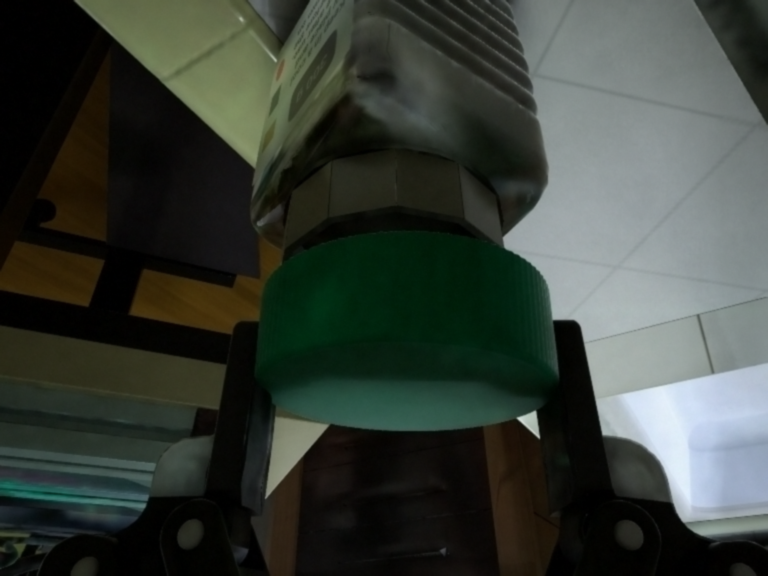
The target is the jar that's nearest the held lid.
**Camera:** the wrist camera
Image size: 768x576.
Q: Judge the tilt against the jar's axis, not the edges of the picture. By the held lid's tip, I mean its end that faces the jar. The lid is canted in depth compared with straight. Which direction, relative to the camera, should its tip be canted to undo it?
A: Away from the camera
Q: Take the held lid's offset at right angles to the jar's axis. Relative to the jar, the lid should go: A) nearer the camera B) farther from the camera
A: B
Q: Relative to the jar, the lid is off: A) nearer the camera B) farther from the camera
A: A
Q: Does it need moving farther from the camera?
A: Yes.
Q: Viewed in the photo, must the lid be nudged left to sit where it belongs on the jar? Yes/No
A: Yes
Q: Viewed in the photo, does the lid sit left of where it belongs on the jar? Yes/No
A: No
